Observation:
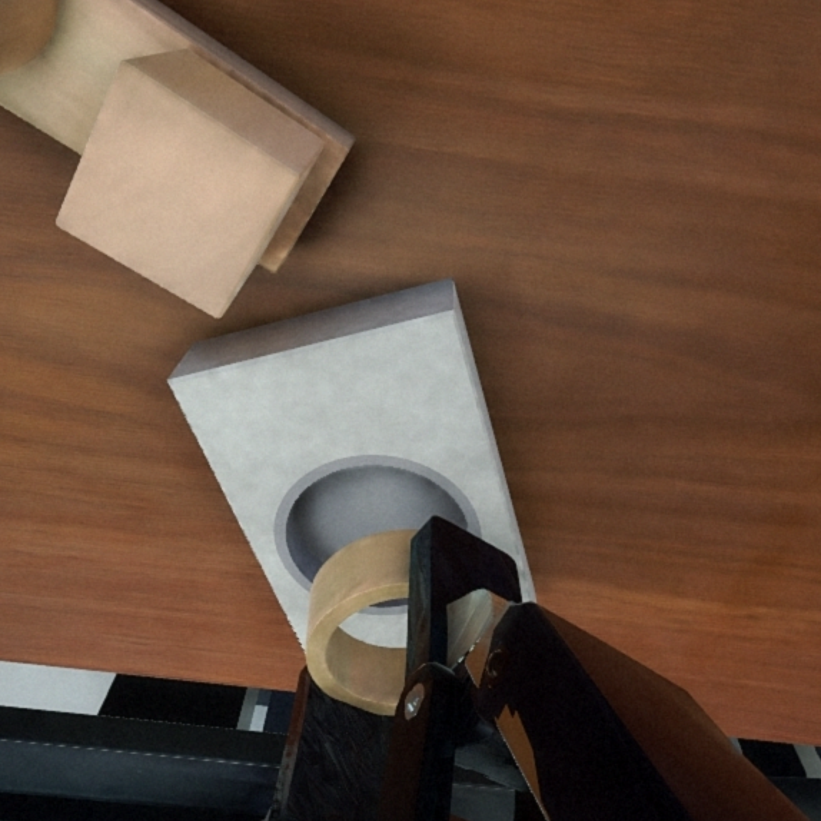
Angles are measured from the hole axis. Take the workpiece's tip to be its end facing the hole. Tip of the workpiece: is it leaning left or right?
Left.

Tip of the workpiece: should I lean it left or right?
Right.

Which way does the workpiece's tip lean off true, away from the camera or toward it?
Toward

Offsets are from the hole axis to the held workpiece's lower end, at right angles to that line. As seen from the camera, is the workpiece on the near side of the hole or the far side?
near

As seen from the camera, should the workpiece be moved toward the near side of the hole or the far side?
far

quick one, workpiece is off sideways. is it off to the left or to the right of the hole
to the right
